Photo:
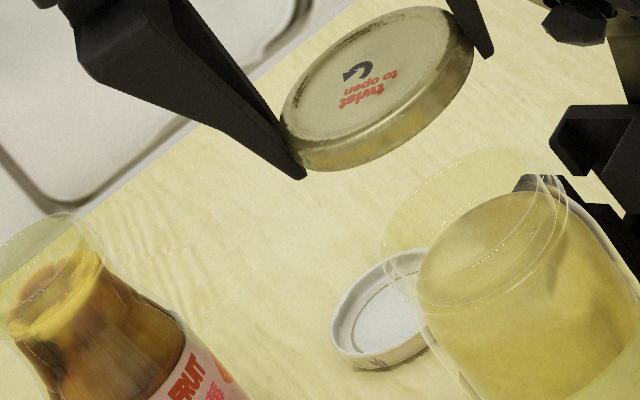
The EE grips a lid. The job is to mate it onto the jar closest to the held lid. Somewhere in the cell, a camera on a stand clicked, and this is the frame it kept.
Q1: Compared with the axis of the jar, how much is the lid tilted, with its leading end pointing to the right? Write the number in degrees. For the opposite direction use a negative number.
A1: 0
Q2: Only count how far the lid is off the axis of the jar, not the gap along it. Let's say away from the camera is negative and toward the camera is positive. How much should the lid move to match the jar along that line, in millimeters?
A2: +17.7 mm
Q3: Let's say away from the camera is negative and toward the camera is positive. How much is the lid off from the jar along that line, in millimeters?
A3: -17.7 mm
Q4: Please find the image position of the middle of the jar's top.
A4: (459, 212)
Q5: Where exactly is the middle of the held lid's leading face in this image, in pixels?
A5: (381, 97)
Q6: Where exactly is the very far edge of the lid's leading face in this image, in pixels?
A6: (353, 58)
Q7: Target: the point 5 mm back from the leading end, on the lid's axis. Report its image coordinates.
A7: (372, 83)
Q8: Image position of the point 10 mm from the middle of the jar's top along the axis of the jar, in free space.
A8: (440, 185)
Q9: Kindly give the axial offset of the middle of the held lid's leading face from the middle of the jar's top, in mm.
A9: 31.6
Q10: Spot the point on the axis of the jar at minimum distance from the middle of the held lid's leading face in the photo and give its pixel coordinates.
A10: (397, 126)
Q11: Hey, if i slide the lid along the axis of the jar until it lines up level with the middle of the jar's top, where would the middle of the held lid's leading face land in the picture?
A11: (442, 181)
